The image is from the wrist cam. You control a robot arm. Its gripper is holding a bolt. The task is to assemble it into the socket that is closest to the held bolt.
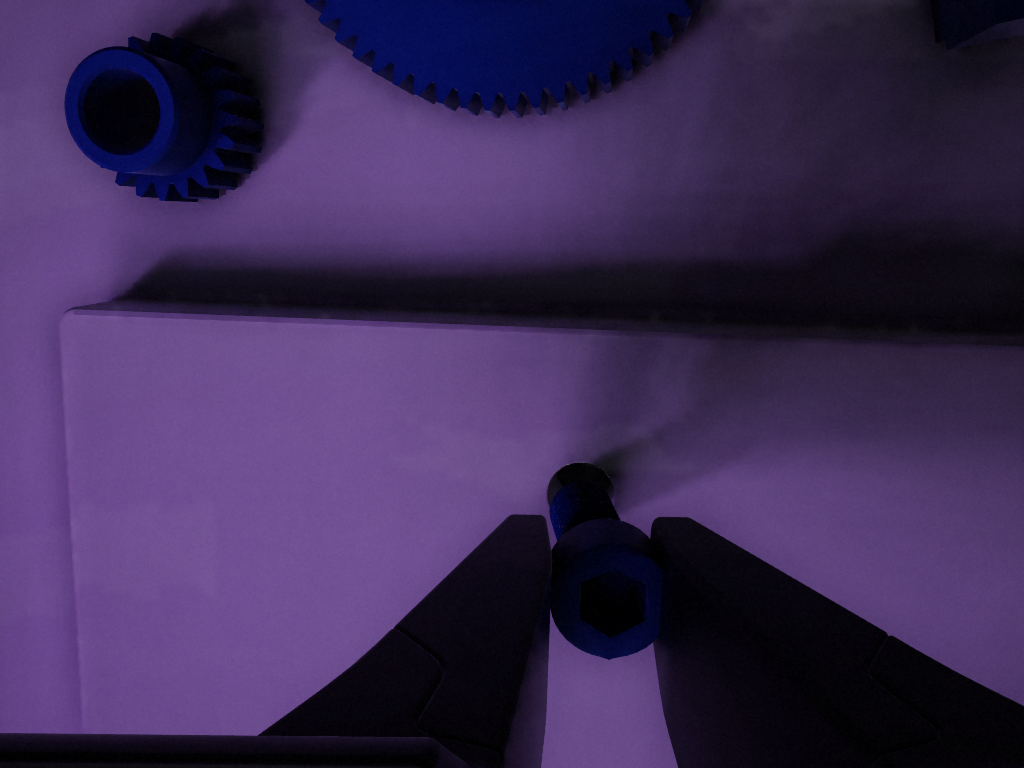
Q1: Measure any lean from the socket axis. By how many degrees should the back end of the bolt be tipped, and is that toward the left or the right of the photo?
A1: 7.5°, toward the left.
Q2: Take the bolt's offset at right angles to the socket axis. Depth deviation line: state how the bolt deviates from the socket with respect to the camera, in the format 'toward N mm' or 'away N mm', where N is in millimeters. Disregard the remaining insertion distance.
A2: away 0.7 mm
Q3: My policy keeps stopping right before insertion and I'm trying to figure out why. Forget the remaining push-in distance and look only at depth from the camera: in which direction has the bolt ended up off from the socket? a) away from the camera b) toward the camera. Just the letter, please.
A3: a
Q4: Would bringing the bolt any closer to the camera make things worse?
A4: No
